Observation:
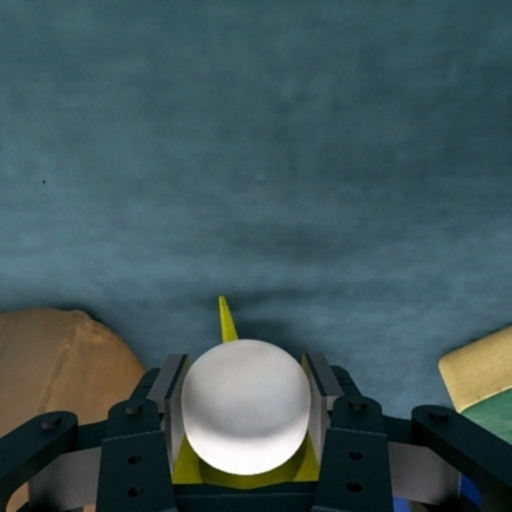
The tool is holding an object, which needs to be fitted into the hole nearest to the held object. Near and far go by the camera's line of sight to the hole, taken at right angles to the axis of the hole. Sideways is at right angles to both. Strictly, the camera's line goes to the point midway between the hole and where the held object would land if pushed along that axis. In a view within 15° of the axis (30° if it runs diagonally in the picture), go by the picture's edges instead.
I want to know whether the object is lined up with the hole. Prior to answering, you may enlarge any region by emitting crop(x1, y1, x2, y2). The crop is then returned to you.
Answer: crop(150, 292, 370, 512)
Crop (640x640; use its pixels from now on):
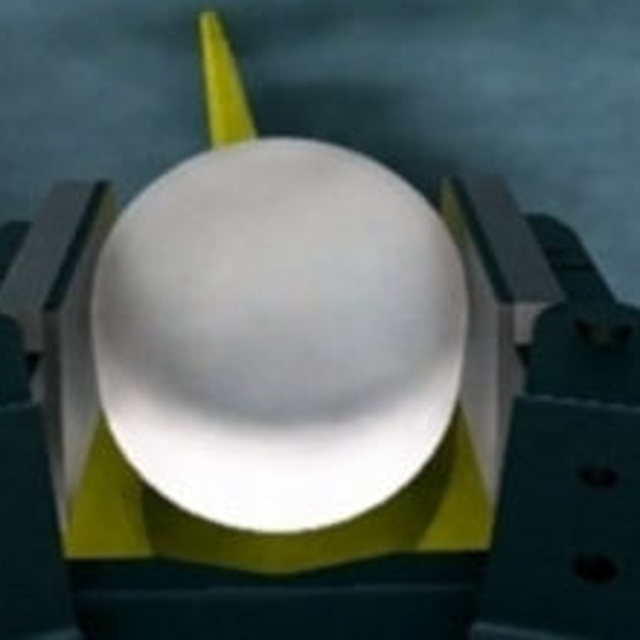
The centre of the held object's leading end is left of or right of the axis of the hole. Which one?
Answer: right
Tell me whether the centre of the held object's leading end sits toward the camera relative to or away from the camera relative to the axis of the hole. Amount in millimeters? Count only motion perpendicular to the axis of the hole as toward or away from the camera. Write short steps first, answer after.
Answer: Leading end at (279, 349), hole at (285, 430)
Gap along the axis ≈ 15.5 mm
Pushed straight in, it lands at (308, 409)
Its miss has a component of 5.9 px away from the camera
Scale that way ≈ 7.72 px/mm
Offset = 5.9 / 7.72 = 0.8 mm
Answer: away, 0.8 mm
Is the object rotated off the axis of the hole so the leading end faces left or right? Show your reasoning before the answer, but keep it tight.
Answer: Leading end at (279, 349)
10 mm back along its center line: (279, 298)
If it were straight, that would be at (258, 305)
The difference has a component of 22.4 px right
At about 9.3 px/mm, that's 22.4 / 9.3 = 2.4 mm
Its rear end leans asin(2.4 / 10) = 14° that way, so its leading end points left
Answer: left
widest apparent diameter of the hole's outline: 361 px
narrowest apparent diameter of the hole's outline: 322 px
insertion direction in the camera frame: [0.21, 0.72, 0.66]
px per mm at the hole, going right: 8.4
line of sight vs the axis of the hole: 27°
